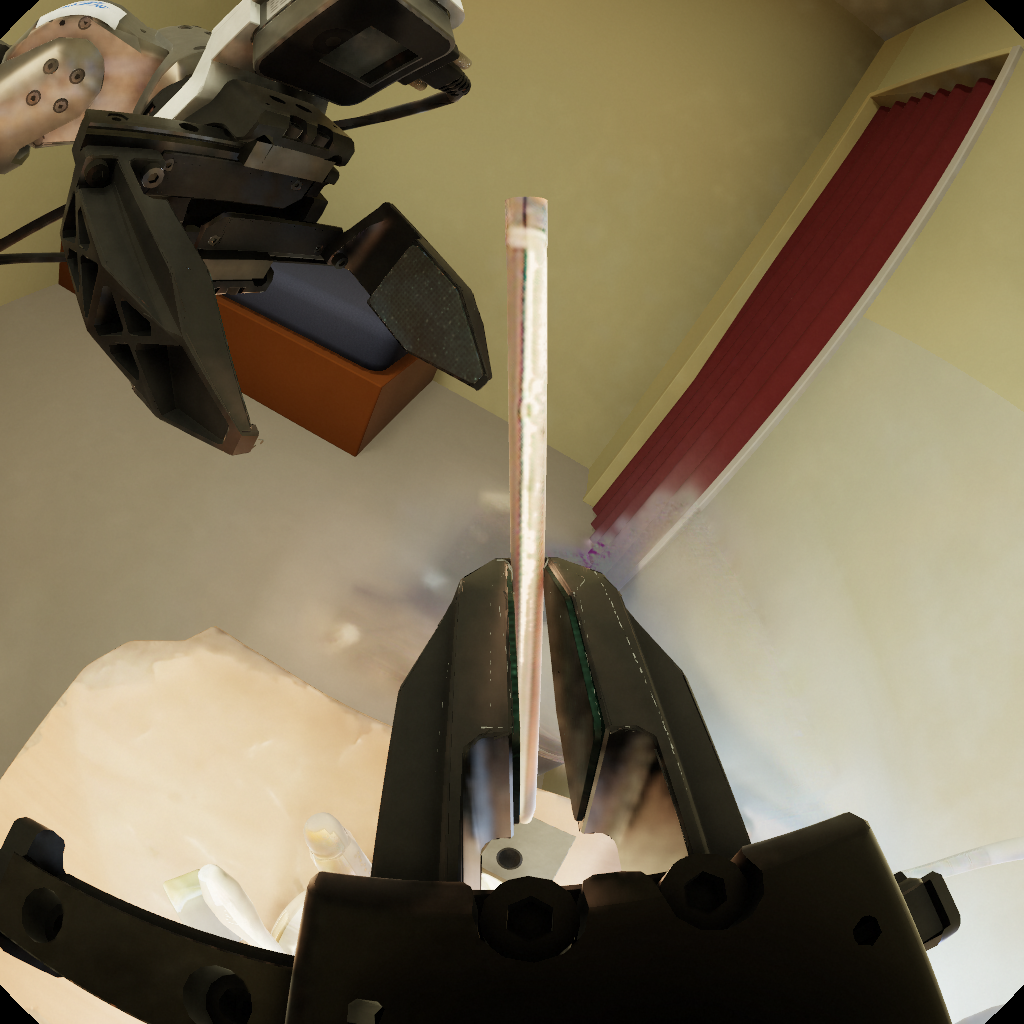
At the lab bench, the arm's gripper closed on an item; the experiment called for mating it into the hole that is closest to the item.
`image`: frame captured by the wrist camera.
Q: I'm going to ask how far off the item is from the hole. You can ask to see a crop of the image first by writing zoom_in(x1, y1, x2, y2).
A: zoom_in(440, 750, 560, 870)
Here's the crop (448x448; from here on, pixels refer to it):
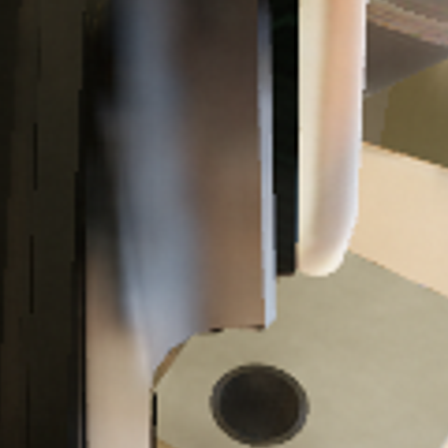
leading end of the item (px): [316, 253]
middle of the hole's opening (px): [259, 405]
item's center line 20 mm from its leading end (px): [318, 143]
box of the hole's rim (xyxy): [218, 370, 300, 440]
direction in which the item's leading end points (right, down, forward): [0.01, 0.91, 0.41]
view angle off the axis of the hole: 25°
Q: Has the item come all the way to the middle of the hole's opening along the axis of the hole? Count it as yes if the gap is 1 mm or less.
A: no
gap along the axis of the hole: 31.8 mm
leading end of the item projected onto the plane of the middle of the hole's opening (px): [264, 388]
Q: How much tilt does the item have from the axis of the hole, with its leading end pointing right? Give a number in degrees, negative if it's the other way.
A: 9
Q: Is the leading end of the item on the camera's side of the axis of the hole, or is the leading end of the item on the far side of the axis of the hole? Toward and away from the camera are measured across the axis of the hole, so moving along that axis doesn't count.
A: far side
